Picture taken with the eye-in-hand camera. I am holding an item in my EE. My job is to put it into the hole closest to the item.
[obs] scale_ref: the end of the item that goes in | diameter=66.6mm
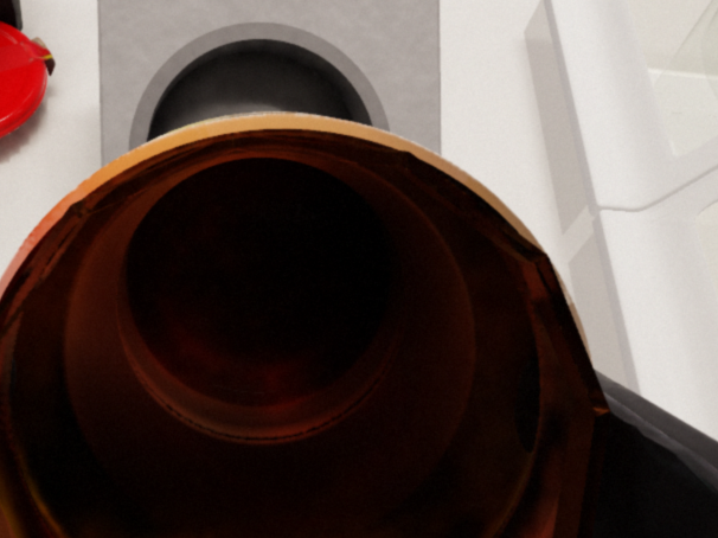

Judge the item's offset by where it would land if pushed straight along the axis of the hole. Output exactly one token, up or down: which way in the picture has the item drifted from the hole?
down

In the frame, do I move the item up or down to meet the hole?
up

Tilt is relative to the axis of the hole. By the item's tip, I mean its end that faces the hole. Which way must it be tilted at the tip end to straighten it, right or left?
left

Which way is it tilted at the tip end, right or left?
right

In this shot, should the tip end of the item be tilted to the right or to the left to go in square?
It should be tilted to the left.

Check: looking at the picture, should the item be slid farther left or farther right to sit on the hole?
Farther right

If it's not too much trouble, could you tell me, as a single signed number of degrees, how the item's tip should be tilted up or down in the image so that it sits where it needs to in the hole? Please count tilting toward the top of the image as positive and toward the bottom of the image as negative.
-5°

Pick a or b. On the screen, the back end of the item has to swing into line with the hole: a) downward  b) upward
b

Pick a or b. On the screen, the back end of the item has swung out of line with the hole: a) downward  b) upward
a
